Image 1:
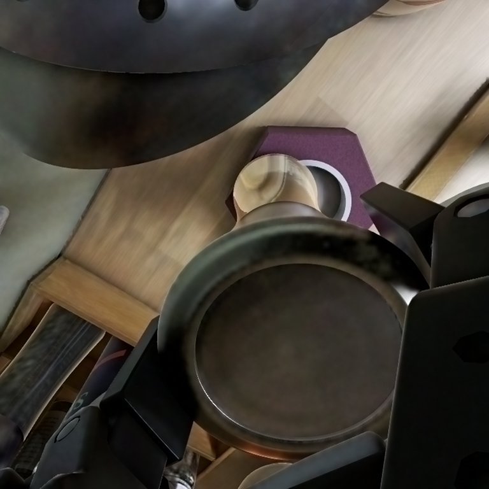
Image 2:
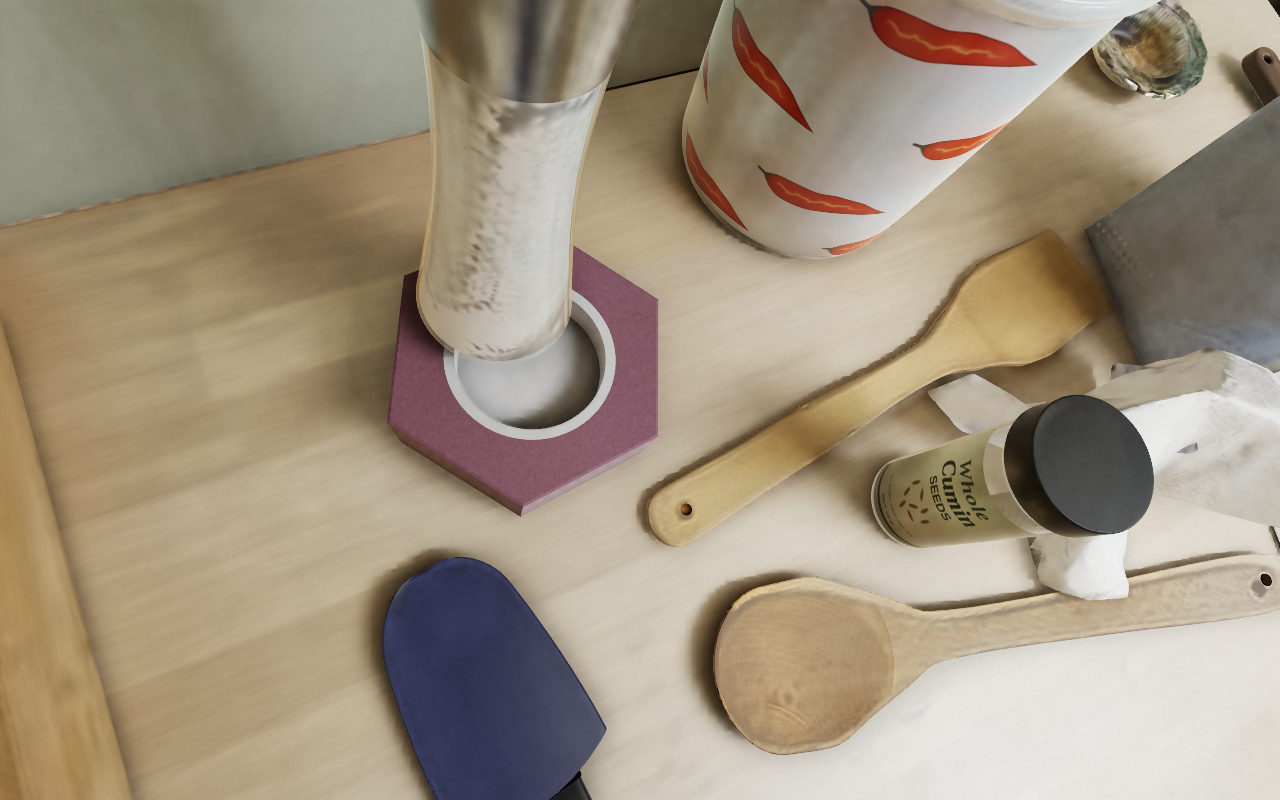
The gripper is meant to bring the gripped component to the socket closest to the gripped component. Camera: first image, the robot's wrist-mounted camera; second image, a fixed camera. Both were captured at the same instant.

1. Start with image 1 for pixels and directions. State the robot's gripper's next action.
Tilt the gripped component's rear end 6° away from the viewer, pivoting on its leading end. Move the gripped component 20 mm to the right and 16 mm away from the viewer. Then push it straight in.

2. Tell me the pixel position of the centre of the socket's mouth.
(304, 205)

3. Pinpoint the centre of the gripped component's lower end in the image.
(274, 196)

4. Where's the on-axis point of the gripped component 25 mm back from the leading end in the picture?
(275, 203)

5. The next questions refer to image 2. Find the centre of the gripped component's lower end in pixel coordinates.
(495, 296)

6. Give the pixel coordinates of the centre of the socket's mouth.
(531, 356)

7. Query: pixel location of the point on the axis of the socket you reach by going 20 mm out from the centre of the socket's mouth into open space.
(533, 339)

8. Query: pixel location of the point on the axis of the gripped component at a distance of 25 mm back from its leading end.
(499, 263)

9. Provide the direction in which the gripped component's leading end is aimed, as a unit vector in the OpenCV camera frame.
[-0.24, 0.36, 0.90]

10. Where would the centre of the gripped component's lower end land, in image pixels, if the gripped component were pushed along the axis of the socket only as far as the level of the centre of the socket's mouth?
(496, 306)

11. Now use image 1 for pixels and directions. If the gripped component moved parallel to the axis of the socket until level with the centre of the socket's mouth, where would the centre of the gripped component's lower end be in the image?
(274, 192)

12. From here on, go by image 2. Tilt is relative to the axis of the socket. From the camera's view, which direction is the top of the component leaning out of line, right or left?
Right
